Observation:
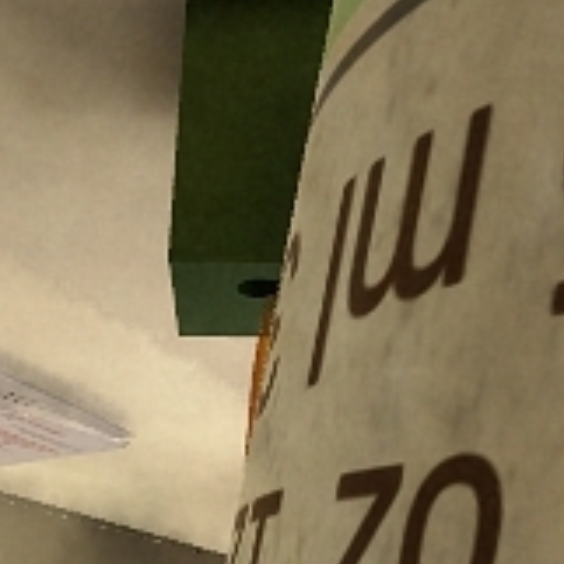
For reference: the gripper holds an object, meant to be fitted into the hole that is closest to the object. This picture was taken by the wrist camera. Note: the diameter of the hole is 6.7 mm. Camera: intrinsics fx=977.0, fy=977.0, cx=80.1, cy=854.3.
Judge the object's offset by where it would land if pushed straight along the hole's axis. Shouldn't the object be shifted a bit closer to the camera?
No

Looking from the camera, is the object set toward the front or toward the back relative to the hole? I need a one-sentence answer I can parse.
It is set toward the front.

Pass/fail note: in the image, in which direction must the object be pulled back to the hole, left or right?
Left
